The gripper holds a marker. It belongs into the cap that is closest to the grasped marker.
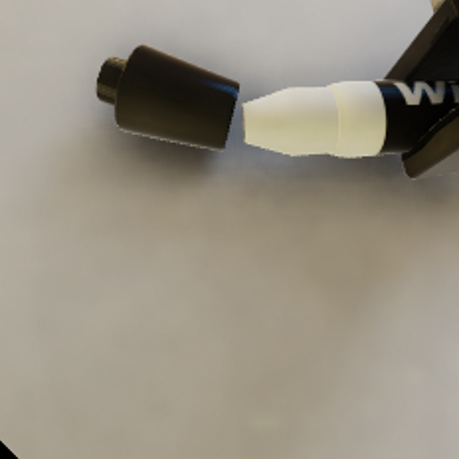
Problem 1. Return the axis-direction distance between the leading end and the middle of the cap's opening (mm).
3.1 mm
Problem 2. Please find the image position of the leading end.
[243, 123]
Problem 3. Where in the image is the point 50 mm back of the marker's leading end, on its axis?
[445, 114]
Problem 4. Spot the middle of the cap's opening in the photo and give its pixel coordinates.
[230, 116]
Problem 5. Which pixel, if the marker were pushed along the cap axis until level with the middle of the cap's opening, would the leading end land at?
[229, 119]
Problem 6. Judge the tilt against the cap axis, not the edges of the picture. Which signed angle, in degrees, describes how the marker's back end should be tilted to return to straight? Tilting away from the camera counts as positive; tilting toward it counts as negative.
-3°
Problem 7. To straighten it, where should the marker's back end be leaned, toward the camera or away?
It should be leaned toward the camera.
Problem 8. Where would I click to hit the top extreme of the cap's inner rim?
[239, 83]
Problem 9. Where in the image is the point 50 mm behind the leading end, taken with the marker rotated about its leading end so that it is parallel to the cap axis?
[446, 170]
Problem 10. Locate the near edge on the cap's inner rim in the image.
[229, 116]
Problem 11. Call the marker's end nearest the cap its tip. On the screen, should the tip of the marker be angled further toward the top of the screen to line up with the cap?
Yes
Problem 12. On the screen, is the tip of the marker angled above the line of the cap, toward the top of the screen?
No
